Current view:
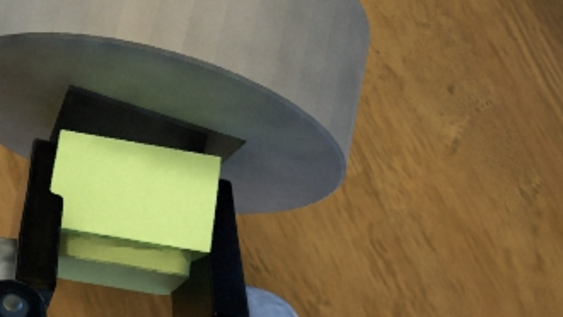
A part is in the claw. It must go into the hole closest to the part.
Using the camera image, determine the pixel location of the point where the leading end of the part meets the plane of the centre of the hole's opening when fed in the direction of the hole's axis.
(139, 137)
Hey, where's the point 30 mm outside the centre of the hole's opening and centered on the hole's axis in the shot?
(103, 273)
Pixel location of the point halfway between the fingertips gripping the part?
(120, 188)
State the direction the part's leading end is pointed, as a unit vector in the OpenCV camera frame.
[0.15, -0.95, 0.28]
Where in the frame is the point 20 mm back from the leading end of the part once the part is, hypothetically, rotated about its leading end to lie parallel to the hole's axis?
(108, 255)
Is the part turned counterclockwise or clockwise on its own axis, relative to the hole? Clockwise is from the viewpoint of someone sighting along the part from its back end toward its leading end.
Counterclockwise
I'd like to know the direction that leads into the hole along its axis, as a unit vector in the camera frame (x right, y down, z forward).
[0.26, -0.92, 0.30]
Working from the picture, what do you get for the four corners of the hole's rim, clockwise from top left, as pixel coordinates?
(69, 84), (247, 141), (195, 188), (48, 142)
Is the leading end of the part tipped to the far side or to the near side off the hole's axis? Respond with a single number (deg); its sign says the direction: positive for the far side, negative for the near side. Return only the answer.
-1
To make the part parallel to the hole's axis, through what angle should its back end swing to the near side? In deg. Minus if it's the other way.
1
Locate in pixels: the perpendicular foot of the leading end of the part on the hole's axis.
(131, 170)
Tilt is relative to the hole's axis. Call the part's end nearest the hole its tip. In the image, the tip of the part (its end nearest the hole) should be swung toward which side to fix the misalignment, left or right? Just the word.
right
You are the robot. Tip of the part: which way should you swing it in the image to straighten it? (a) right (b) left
a
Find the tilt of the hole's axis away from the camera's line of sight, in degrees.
69 deg
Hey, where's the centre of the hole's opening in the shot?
(139, 141)
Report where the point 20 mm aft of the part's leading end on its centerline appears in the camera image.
(118, 258)
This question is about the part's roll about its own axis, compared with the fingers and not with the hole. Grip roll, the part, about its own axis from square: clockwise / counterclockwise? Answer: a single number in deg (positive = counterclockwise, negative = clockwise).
8
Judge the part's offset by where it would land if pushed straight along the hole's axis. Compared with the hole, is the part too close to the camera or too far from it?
Too close
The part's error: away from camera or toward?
Toward the camera.
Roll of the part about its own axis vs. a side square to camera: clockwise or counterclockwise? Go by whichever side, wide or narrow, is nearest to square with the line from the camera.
Clockwise
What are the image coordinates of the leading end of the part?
(132, 166)
